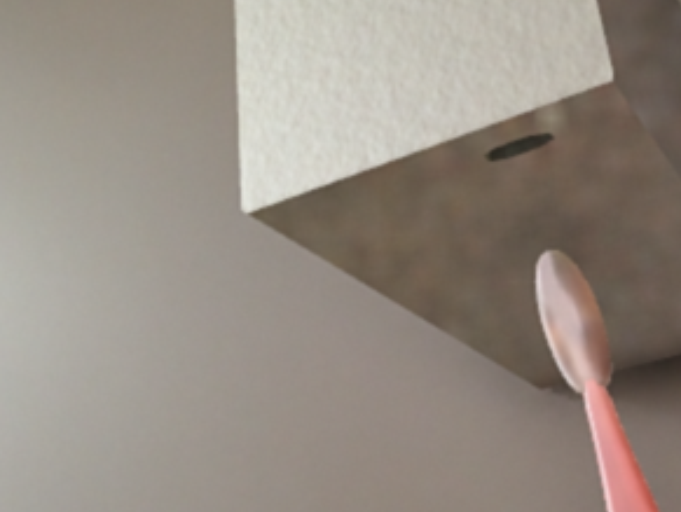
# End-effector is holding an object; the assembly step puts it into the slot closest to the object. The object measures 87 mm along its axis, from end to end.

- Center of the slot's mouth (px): (519, 147)
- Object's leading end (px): (549, 253)
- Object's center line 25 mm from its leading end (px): (619, 469)
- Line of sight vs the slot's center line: 60.2°
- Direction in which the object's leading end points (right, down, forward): [-0.22, -0.85, 0.49]
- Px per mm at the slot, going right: 9.5
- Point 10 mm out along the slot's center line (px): (533, 231)
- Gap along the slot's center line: 8 mm
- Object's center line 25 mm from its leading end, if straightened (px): (589, 476)
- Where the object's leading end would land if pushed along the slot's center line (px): (539, 194)
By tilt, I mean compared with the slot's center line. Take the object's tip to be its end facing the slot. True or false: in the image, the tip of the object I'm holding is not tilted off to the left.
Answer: False
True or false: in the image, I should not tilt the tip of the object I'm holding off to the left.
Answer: True
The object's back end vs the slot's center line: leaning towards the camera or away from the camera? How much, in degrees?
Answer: Towards, 1.0°
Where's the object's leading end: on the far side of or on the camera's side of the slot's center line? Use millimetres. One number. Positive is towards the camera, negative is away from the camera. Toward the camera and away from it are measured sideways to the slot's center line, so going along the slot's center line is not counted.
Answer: -12
